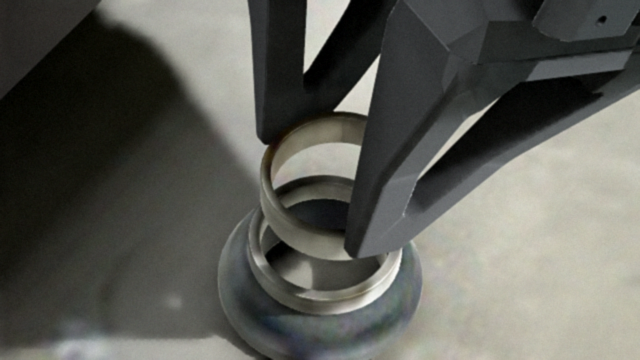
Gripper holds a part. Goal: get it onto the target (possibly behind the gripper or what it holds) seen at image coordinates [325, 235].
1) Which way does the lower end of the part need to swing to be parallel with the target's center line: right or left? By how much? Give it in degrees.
0 degrees
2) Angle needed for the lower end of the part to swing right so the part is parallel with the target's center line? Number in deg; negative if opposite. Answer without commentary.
0
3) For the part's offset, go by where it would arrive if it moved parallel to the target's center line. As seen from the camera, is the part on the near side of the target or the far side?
far
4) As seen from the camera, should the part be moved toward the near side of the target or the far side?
near
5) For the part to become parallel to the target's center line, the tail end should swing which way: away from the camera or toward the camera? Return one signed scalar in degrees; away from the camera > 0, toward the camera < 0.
1
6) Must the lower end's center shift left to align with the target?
yes
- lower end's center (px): (338, 196)
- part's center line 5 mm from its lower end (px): (338, 183)
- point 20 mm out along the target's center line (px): (327, 182)
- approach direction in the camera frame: [-0.02, 0.60, 0.80]
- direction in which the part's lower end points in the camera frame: [-0.02, 0.59, 0.80]
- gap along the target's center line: 1.3 cm
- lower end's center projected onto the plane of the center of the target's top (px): (336, 231)
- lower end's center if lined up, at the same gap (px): (326, 201)
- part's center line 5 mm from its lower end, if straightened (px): (338, 182)
